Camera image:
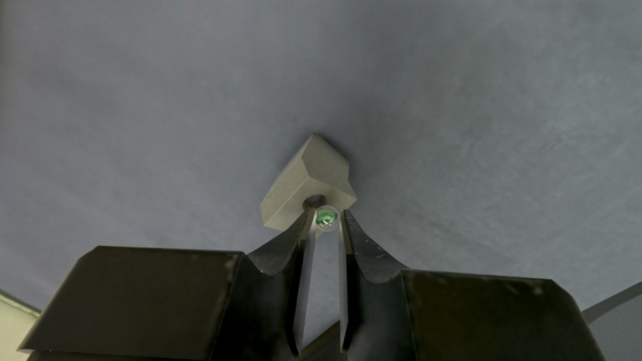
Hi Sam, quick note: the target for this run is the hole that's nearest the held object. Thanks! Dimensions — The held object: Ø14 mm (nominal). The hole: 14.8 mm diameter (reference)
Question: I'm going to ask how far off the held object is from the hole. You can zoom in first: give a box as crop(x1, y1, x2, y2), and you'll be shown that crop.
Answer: crop(260, 160, 360, 260)
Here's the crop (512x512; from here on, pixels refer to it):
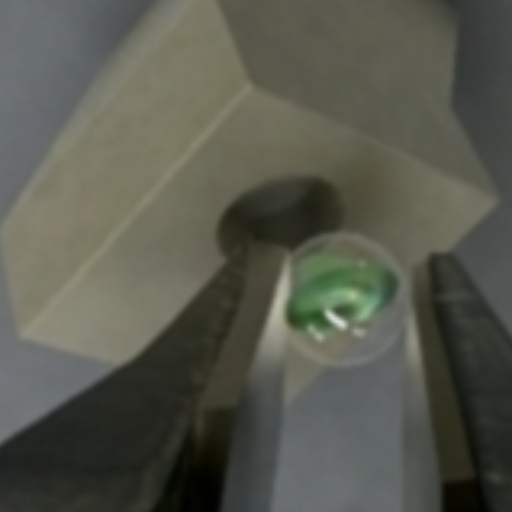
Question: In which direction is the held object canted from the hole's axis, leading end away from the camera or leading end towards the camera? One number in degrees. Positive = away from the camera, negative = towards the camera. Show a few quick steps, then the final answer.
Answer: If it were straight, the held object would be seen about 51° from end-on
It's seen about 60° from end-on
Its rear end leans 60 - 51 = 9° away from the camera, so its leading end points towards the camera
Answer: -9
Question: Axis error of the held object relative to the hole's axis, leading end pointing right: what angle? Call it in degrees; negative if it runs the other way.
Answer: 3
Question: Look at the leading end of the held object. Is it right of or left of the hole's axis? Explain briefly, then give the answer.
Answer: Leading end at [322, 244], hole at [281, 224]
Gap along the axis ≈ 4.5 mm
Pushed straight in, it lands at [310, 215]
Its miss has a component of 30.1 px right
Scale that way ≈ 9.09 px/mm
Offset = 30.1 / 9.09 = 3.3 mm
Answer: Right
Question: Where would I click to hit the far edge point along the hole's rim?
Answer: [297, 263]
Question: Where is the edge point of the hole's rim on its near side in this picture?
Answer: [263, 182]
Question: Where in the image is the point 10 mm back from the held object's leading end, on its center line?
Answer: [349, 323]
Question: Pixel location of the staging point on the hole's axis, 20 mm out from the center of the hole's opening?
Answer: [336, 365]
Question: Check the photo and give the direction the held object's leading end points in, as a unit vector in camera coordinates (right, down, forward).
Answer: [-0.28, -0.77, 0.58]
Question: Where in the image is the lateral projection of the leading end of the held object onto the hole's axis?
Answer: [292, 253]
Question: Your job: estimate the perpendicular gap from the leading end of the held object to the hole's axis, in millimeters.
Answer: 3.3 mm
